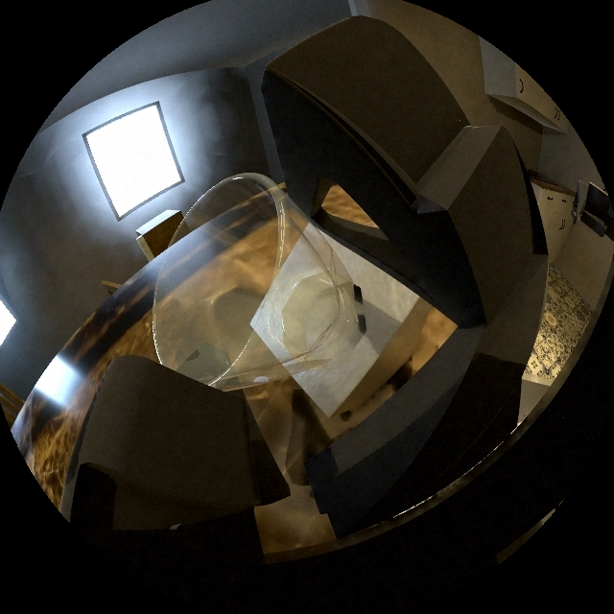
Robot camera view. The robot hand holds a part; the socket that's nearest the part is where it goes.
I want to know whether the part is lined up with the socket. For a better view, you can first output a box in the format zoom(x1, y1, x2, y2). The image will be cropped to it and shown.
zoom(120, 180, 450, 510)
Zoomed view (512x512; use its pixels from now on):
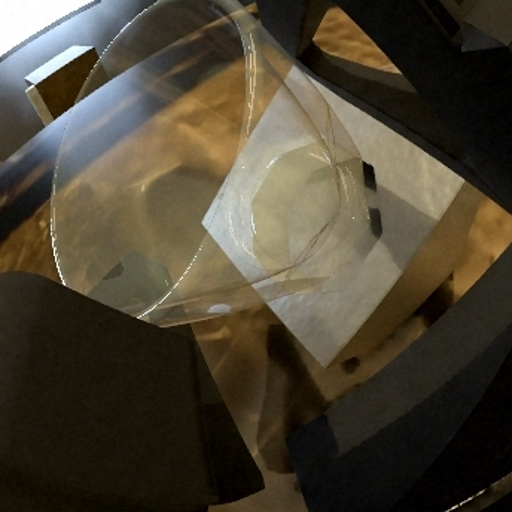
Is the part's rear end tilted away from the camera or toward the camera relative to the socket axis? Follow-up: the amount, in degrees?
Toward, 6°
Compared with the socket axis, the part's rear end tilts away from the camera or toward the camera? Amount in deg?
Toward, 6°
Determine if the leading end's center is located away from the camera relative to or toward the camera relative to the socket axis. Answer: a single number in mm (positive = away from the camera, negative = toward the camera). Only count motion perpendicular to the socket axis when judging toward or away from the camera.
-5.7
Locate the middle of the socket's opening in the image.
(308, 215)
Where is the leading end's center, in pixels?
(298, 206)
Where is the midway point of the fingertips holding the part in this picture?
(208, 166)
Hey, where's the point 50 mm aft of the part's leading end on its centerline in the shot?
(210, 175)
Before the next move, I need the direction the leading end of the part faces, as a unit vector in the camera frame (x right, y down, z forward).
[0.51, 0.19, 0.84]
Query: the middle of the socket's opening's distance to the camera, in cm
15.3 cm
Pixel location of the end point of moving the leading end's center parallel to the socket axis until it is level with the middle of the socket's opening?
(320, 212)
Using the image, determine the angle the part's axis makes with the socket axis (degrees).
6°
